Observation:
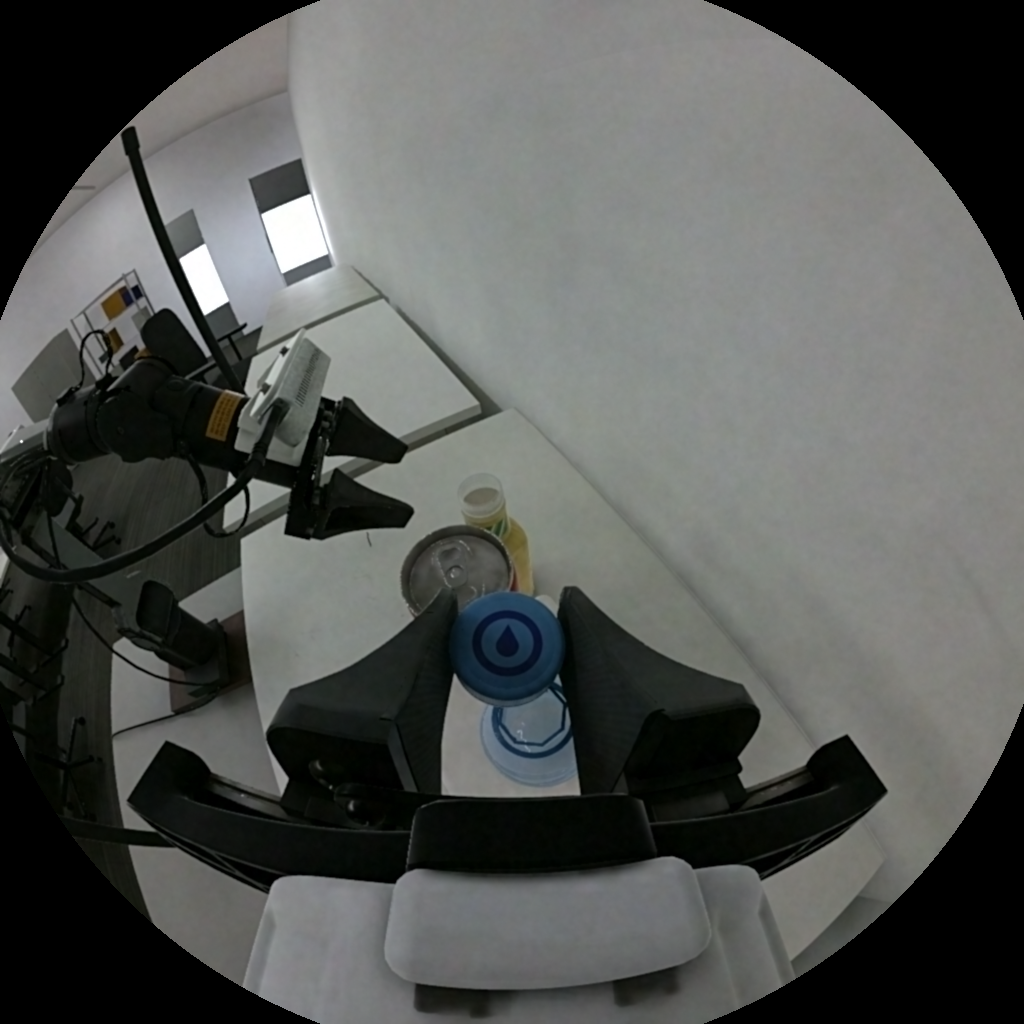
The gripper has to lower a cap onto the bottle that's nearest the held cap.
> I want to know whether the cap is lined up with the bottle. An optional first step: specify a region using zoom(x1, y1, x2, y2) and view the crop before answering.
zoom(380, 560, 600, 780)
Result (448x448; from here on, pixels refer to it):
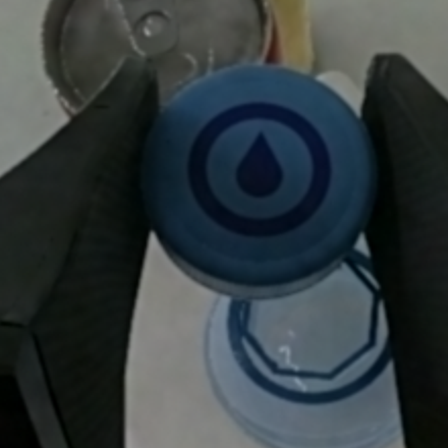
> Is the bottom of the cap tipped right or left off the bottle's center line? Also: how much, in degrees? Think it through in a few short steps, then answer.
Bottom at [257, 194]
10 mm back along its center line: [259, 175]
If it were straight, that would be at [248, 173]
The difference has a component of 10.6 px right
At about 7.62 px/mm, that's 10.6 / 7.62 = 1.4 mm
Its rear end leans asin(1.4 / 10) = 8° that way, so its bottom points left
Answer: 8 degrees left
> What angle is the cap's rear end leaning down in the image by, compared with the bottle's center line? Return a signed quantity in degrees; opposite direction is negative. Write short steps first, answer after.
Bottom at [257, 194]
10 mm back along its center line: [259, 175]
If it were straight, that would be at [248, 173]
The difference has a component of 2.1 px down in the image
At about 7.15 px/mm, that's 2.1 / 7.15 = 0.3 mm
Its rear end leans asin(0.3 / 10) = 2° that way, so its bottom points up in the image
Answer: 2
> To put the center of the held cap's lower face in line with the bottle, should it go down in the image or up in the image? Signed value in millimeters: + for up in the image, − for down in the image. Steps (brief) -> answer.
Bottom at [257, 194], bottle at [309, 313]
Gap along the axis ≈ 31.7 mm
Pushed straight on, it lands at [277, 242]
Its miss has a component of 72.0 px up in the image
Scale that way ≈ 5.37 px/mm
Offset = 72.0 / 5.37 = 13.4 mm
Answer: -13.4
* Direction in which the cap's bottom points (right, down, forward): [-0.04, 0.59, 0.80]
